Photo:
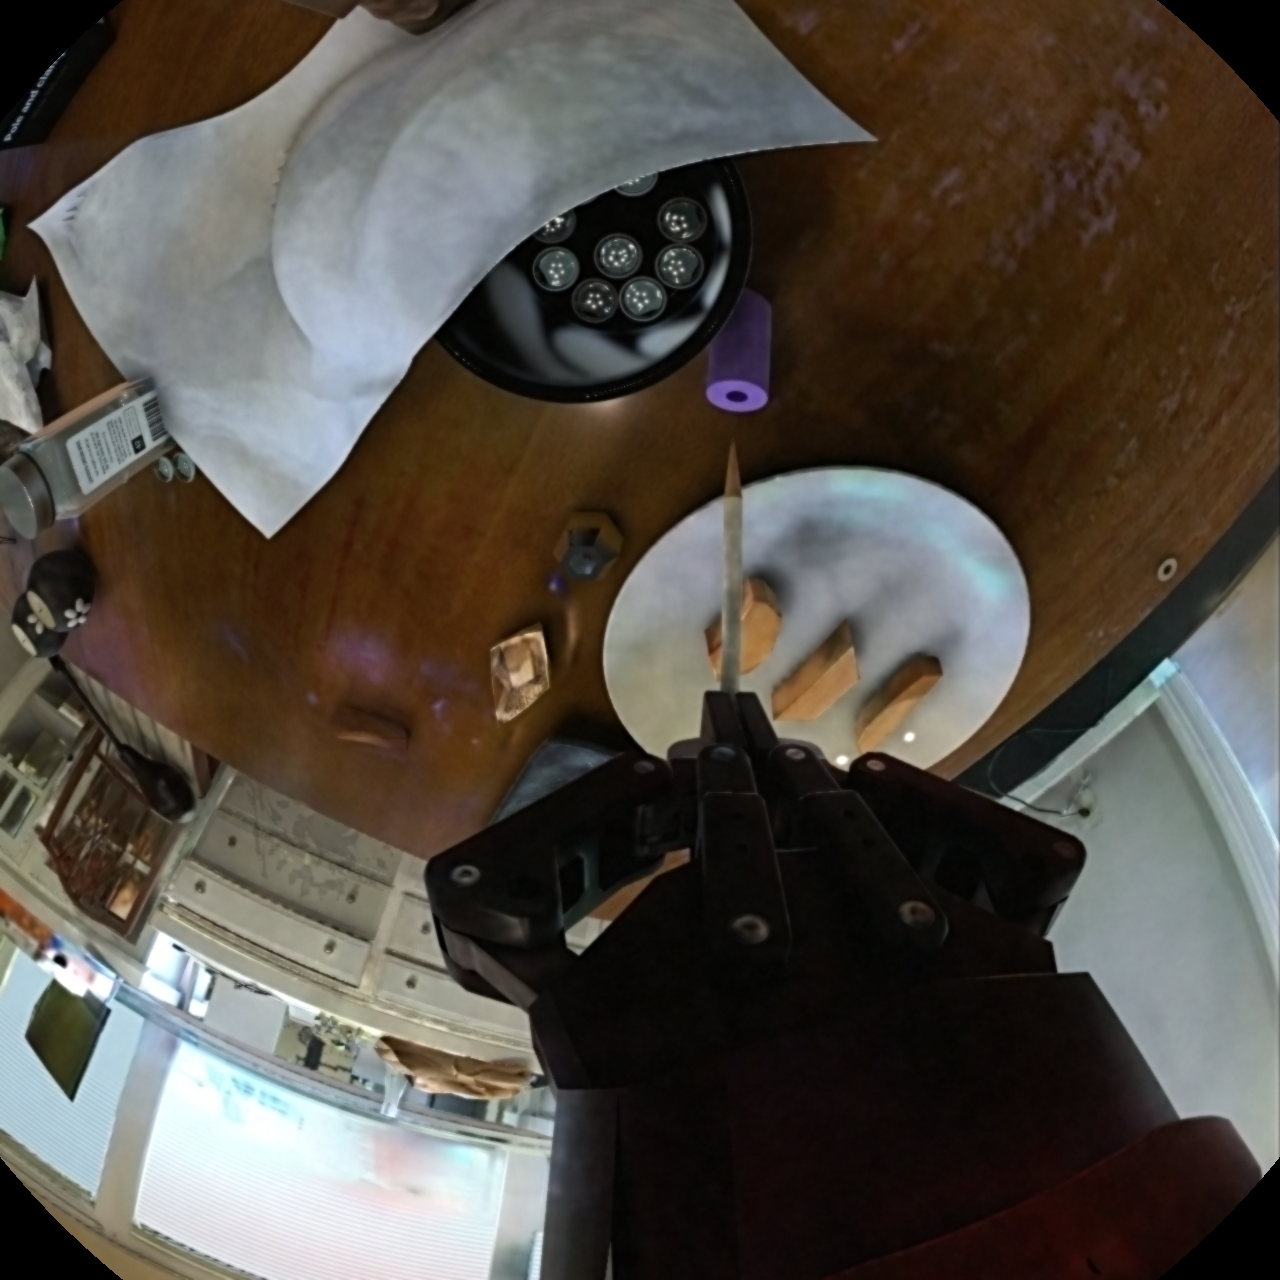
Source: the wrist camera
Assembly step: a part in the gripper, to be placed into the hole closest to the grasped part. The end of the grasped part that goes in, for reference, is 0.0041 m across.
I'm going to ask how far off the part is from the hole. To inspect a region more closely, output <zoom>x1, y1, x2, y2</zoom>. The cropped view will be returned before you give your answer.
<zoom>650, 350, 860, 560</zoom>
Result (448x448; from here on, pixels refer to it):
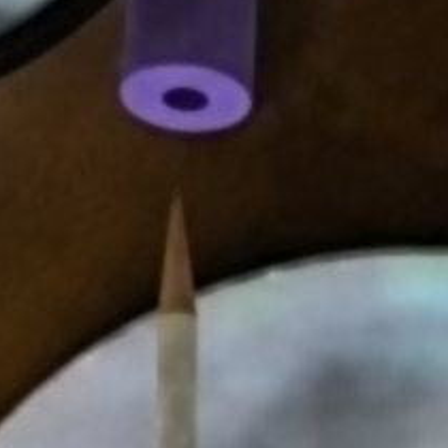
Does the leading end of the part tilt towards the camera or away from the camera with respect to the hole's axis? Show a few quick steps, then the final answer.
If it were straight, the part would be seen about 63° from end-on
It's seen about 67° from end-on
Its tail end leans 67 - 63 = 4° away from the camera, so its leading end points towards the camera
Final answer: Towards
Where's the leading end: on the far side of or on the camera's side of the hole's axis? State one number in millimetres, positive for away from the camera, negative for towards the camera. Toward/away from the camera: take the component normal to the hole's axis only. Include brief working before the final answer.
Leading end at (176, 187), hole at (185, 99)
Gap along the axis ≈ 16.4 mm
Pushed straight in, it lands at (183, 95)
Its miss has a component of 4.0 px towards the camera
Scale that way ≈ 3.23 px/mm
Offset = 4.0 / 3.23 = 1.2 mm
Final answer: -1.2
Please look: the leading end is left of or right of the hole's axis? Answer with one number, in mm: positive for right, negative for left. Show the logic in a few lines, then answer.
Leading end at (176, 187), hole at (185, 99)
Gap along the axis ≈ 16.4 mm
Pushed straight in, it lands at (183, 95)
Its miss has a component of 2.6 px left
Scale that way ≈ 6.47 px/mm
Offset = 2.6 / 6.47 = 0.4 mm
Final answer: -0.4
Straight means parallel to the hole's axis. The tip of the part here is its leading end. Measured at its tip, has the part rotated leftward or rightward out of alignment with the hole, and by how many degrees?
Leftward, 5°
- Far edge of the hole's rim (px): (184, 111)
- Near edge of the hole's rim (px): (186, 87)
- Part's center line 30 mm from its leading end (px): (177, 379)
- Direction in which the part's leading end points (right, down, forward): [0.04, -1.00, 0.05]
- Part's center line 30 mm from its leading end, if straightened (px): (160, 375)
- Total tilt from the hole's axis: 6 degrees
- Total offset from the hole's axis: 1.3 mm
